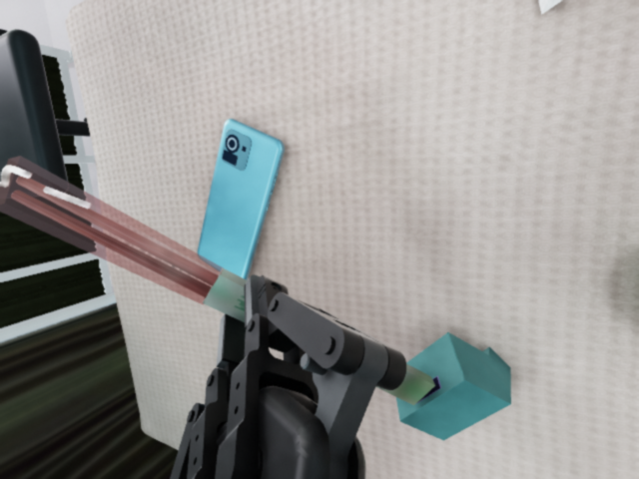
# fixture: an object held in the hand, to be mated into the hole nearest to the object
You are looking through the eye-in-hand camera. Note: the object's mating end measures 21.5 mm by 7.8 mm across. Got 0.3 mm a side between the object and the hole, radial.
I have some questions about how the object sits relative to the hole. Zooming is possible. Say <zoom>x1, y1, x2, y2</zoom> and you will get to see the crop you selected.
<zoom>370, 350, 470, 450</zoom>
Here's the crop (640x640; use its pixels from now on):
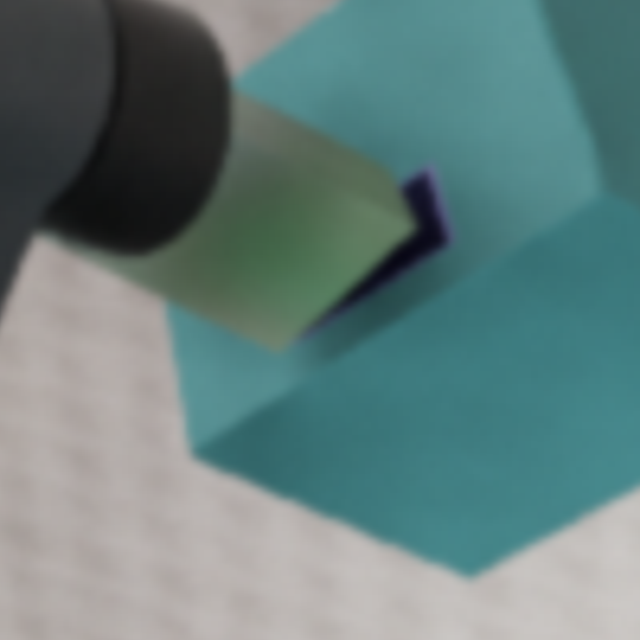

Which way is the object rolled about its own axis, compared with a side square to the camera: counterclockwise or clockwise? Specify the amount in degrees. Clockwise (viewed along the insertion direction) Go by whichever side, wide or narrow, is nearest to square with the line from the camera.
33.6° clockwise

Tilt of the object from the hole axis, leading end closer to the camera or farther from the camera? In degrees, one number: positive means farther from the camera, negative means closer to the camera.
0.0

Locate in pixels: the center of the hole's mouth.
(361, 255)

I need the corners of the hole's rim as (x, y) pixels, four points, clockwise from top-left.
(282, 266), (427, 169), (447, 242), (297, 339)

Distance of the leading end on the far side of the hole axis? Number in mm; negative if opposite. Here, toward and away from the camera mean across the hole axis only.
-2

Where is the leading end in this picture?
(335, 262)

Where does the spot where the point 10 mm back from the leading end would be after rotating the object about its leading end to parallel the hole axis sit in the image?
(264, 227)

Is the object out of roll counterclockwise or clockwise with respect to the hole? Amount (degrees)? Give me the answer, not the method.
11.0° counterclockwise

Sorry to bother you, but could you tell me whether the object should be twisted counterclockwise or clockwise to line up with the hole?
Clockwise

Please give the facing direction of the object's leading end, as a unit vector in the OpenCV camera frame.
[0.82, 0.49, 0.29]

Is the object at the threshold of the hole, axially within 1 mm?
no

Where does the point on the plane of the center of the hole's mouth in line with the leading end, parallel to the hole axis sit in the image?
(366, 276)

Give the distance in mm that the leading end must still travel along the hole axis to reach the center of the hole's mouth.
4 mm
